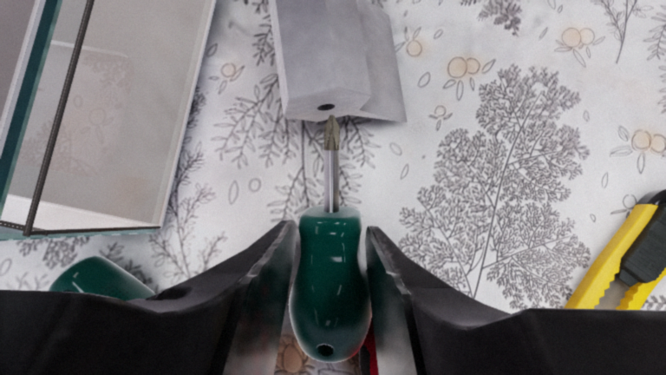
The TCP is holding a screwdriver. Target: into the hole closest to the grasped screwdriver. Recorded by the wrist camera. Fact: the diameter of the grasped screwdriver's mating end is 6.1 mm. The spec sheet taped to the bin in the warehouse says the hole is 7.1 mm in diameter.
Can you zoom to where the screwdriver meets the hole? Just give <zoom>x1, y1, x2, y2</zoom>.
<zoom>250, 80, 390, 220</zoom>
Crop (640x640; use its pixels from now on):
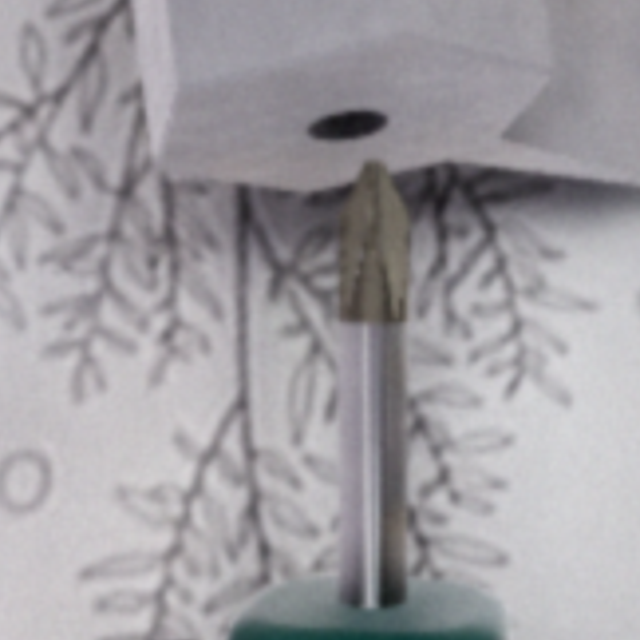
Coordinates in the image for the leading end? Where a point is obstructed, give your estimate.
x=374, y=160
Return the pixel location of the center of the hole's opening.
x=347, y=126
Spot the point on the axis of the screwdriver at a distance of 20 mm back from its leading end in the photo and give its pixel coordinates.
x=373, y=399
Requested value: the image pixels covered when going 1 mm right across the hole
11.6
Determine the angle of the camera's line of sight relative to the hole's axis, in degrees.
71
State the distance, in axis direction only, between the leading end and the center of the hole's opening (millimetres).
4
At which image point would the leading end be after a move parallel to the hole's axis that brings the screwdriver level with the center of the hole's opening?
x=367, y=109
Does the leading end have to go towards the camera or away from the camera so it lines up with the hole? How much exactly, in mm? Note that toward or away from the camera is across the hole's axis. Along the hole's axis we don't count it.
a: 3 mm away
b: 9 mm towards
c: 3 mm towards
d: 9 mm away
a
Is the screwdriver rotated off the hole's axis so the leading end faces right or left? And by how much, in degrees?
9° right
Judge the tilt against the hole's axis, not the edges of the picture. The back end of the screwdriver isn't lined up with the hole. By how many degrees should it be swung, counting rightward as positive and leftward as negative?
+9°
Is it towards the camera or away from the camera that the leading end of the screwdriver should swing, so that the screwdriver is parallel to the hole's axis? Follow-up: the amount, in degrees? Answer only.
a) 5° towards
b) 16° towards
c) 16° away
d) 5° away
c
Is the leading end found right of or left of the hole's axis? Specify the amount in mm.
2 mm right
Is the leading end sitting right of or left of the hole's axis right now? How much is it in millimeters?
2 mm right
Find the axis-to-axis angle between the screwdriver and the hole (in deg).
18
